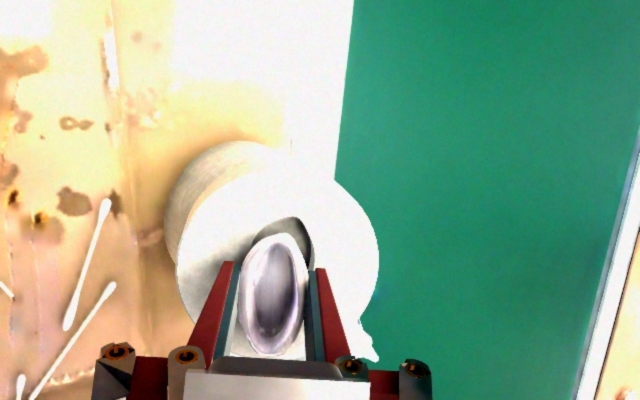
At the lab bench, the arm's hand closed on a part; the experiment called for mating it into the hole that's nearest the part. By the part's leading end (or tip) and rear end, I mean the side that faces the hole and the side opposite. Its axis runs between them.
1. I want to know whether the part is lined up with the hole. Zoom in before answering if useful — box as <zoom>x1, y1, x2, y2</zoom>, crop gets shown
<zoom>140, 150, 390, 400</zoom>
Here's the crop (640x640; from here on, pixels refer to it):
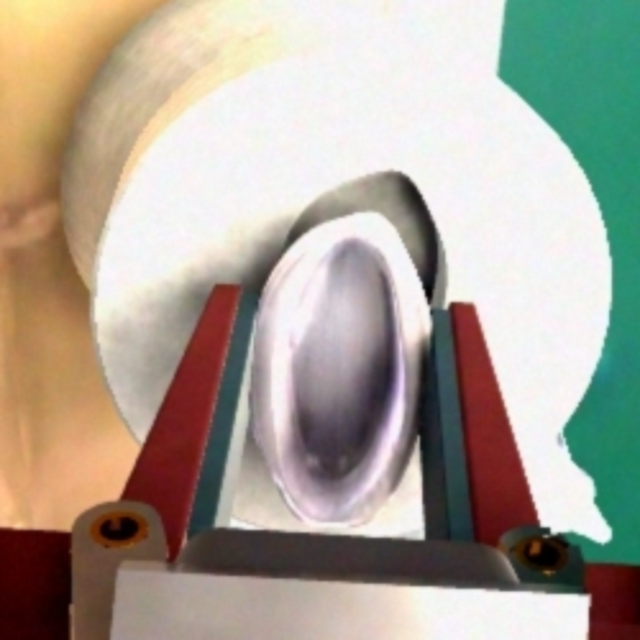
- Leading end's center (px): (340, 348)
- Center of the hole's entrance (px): (360, 306)
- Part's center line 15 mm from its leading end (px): (339, 375)
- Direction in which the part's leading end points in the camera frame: [-0.08, -0.11, 0.99]
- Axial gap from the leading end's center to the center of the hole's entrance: 4.6 mm
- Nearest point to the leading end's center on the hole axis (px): (362, 316)
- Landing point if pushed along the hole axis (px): (338, 337)
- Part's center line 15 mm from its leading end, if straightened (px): (348, 385)
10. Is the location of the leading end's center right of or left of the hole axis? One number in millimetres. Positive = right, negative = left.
-4.7
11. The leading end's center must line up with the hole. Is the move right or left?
Right
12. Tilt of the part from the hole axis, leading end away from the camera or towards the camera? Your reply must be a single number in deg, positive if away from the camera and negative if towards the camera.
+8
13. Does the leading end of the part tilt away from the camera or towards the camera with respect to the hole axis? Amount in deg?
Away, 8°
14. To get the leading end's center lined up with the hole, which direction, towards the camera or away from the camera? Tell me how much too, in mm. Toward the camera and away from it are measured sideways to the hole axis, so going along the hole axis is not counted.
Towards, 4.6 mm
